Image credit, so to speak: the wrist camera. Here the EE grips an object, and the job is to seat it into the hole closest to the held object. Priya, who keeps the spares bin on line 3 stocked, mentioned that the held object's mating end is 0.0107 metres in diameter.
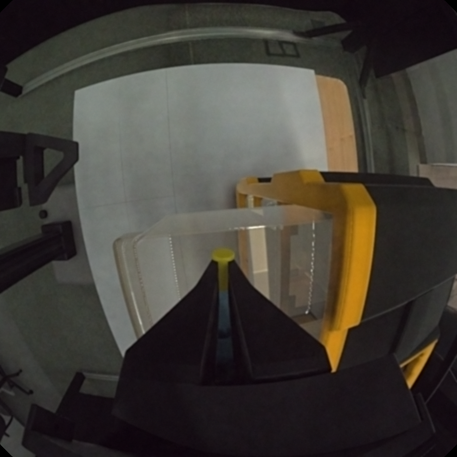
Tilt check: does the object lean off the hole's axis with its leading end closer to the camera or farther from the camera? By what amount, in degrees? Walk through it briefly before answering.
If it were straight, the object would be seen about 62° from end-on
It's seen about 52° from end-on
Its back end leans 62 - 52 = 10° closer to the camera, so its leading end points farther from the camera
=> 10° farther

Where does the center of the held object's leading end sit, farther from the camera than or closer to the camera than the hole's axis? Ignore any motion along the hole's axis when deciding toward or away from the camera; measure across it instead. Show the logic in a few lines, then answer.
Leading end at (222, 290), hole at (222, 332)
Gap along the axis ≈ 24.2 mm
Pushed straight in, it lands at (224, 323)
Its miss has a component of 8.6 px farther from the camera
Scale that way ≈ 1.0 px/mm
Offset = 8.6 / 1.0 = 8.6 mm
=> Farther
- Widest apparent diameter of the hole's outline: 20 px
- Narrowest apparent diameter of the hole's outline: 12 px
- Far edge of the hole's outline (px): (221, 326)
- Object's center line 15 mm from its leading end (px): (222, 267)
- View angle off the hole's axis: 51°
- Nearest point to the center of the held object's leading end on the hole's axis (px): (219, 297)
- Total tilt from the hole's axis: 11°
